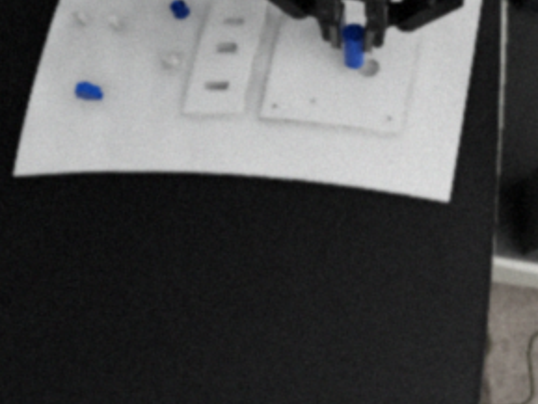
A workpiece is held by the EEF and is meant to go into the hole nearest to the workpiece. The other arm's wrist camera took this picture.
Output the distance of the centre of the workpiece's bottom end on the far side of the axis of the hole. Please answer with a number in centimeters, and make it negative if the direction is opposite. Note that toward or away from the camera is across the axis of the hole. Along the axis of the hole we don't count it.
0.1
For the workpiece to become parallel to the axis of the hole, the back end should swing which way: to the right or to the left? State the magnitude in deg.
left, 1°
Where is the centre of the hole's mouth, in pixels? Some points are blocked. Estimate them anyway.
(368, 67)
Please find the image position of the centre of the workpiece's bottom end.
(353, 60)
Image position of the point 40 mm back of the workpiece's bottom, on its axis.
(354, 37)
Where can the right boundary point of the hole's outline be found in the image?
(379, 67)
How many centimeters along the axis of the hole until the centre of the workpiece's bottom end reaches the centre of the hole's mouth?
Hard to tell from this far: about 0 to 3.6 cm. A closer look would settle it.
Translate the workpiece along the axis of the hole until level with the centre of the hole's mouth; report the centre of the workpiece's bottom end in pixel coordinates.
(354, 65)
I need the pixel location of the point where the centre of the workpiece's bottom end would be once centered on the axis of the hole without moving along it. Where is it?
(368, 62)
